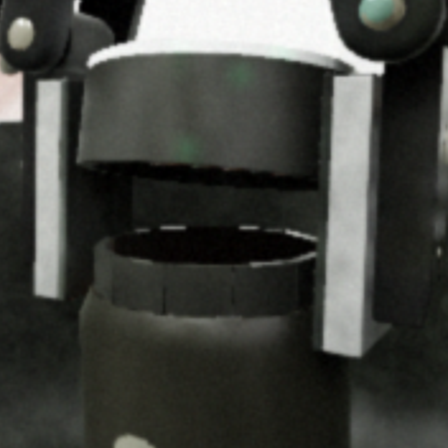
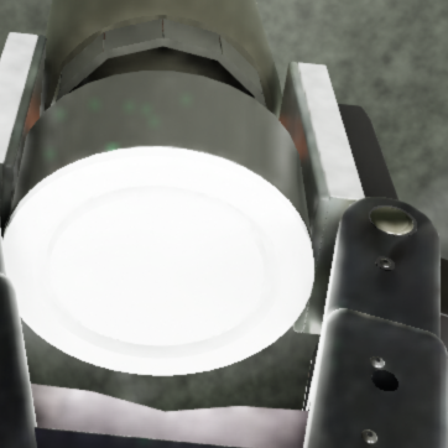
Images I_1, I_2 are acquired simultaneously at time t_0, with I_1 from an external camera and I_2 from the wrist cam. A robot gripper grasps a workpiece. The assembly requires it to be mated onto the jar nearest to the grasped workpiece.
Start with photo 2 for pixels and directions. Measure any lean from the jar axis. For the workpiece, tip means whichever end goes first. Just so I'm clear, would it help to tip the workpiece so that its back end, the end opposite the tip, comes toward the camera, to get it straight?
Yes

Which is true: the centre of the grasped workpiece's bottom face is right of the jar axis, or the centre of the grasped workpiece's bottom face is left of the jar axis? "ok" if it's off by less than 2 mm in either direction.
ok

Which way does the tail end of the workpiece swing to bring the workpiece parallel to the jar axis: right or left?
right

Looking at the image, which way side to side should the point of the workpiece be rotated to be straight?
Left
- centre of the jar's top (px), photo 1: [208, 243]
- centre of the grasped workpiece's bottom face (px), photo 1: [209, 177]
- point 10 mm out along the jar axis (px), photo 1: [207, 179]
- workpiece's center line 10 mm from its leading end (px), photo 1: [215, 114]
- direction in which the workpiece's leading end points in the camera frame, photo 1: [-0.10, 0.99, -0.06]
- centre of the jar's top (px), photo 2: [159, 142]
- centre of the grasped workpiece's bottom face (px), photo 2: [159, 182]
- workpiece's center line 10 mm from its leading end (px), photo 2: [157, 235]
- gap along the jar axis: 10.3 mm
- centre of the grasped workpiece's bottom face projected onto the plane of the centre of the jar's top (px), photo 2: [157, 143]
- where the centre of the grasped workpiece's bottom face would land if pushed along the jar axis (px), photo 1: [210, 243]

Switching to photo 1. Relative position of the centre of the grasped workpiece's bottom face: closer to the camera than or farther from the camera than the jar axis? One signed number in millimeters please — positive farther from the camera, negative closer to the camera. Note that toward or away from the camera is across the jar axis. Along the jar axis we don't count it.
0.1
